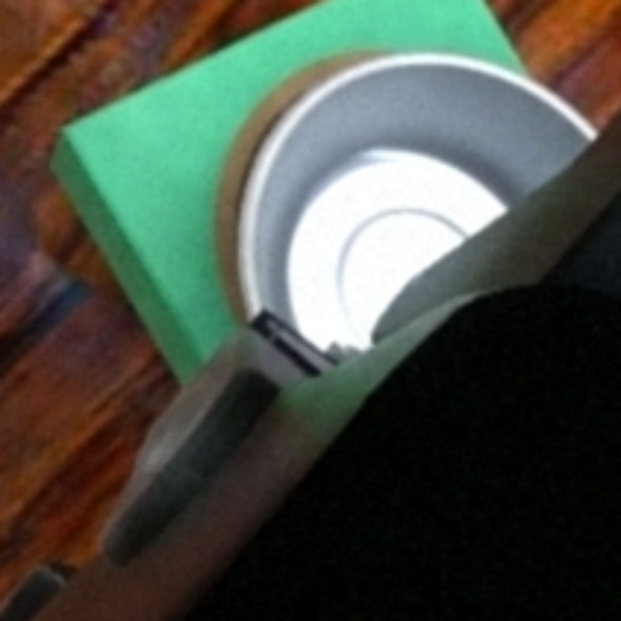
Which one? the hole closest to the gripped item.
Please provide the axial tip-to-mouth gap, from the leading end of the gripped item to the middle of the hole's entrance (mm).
4 mm
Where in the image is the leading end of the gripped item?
(415, 289)
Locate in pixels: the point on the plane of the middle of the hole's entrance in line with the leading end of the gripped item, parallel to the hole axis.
(405, 292)
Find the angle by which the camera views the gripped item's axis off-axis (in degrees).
28°
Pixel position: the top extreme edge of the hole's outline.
(352, 70)
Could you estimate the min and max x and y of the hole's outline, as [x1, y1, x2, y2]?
[234, 69, 552, 417]
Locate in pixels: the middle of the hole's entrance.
(404, 235)
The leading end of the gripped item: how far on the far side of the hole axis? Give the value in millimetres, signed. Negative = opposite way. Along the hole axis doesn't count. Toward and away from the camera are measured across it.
-4
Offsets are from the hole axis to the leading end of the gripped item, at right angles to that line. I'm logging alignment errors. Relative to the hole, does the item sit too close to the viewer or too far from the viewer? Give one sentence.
It sits too close to the viewer.
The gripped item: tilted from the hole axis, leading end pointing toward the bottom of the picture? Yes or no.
yes
